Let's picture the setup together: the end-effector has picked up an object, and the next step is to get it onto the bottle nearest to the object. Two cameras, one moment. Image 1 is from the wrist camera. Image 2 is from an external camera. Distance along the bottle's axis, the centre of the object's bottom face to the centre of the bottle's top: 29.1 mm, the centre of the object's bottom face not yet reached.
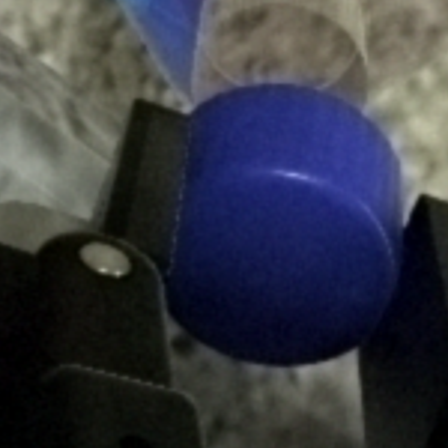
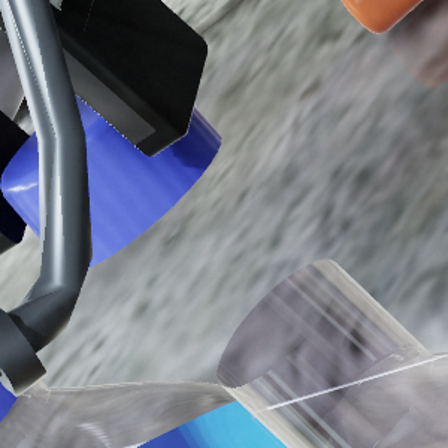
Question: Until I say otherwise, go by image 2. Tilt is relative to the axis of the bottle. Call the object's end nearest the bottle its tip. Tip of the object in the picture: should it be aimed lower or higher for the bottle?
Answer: higher

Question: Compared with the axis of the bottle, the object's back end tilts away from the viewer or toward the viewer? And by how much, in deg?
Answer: 5° away

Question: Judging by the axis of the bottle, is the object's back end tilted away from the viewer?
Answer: Yes

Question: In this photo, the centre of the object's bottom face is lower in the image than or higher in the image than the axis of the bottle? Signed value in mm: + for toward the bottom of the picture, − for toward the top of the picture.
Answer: 0.7

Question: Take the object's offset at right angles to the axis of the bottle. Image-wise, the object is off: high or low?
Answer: Low

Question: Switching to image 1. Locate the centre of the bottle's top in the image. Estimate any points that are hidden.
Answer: (278, 84)

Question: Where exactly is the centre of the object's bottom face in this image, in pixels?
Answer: (280, 186)

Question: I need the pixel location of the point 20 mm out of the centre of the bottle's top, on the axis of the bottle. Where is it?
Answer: (276, 153)

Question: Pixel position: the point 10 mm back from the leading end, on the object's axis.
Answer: (274, 237)

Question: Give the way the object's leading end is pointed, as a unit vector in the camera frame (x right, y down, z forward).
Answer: [0.16, -0.41, 0.90]

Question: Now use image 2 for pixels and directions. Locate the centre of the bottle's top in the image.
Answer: (278, 322)

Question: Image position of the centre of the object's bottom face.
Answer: (143, 202)

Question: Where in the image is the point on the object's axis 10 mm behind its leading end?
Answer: (100, 153)

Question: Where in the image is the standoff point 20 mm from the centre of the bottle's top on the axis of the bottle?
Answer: (188, 237)

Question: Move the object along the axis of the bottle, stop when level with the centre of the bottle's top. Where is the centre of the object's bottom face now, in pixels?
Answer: (275, 326)

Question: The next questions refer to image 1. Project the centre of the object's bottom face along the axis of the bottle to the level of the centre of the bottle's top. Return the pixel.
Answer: (283, 82)
